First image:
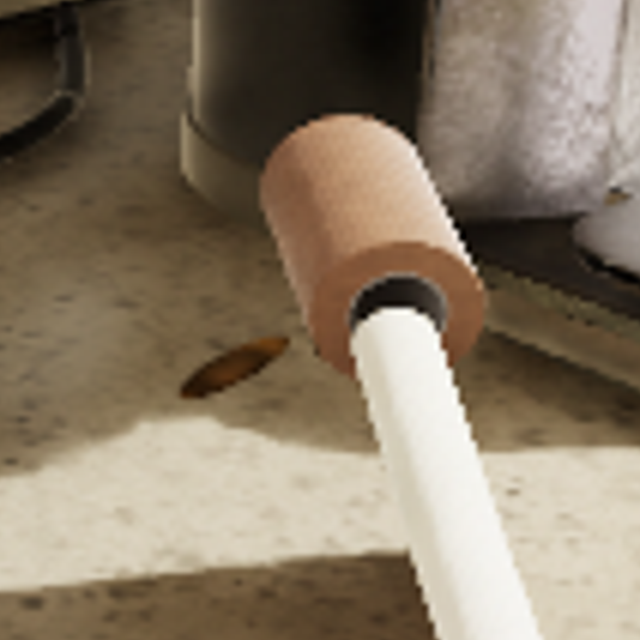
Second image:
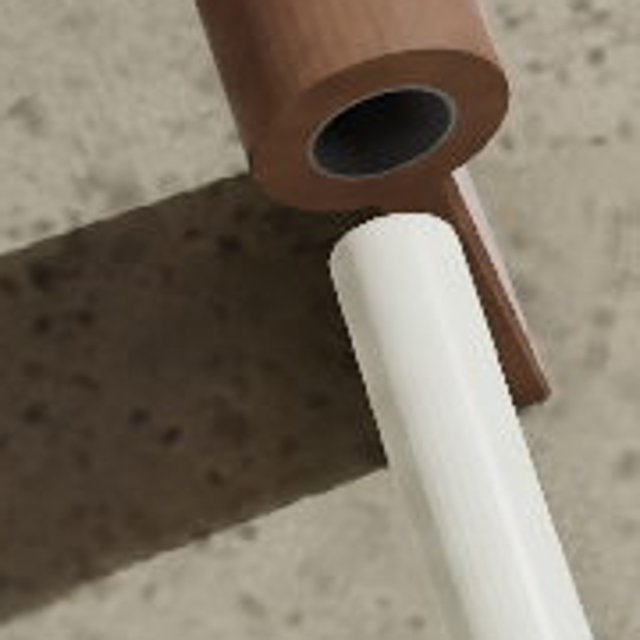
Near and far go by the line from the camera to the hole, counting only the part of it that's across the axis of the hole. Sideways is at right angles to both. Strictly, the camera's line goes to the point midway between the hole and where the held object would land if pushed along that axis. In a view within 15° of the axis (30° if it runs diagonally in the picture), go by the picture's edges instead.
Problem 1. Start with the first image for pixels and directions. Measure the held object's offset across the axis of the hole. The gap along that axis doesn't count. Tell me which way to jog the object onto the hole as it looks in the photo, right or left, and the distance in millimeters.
Right, 1.6 millimeters

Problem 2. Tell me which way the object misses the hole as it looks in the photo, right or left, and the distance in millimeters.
Left, 1.6 millimeters

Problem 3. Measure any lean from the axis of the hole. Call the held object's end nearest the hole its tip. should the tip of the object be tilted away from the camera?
yes

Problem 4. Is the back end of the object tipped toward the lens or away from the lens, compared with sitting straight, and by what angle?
Away from the lens, 5.2°

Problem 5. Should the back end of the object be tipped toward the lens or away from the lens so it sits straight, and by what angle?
Toward the lens, 5.2°

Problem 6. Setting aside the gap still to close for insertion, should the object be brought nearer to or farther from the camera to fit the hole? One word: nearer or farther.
farther

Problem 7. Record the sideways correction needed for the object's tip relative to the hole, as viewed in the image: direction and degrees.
Left, 4.0°
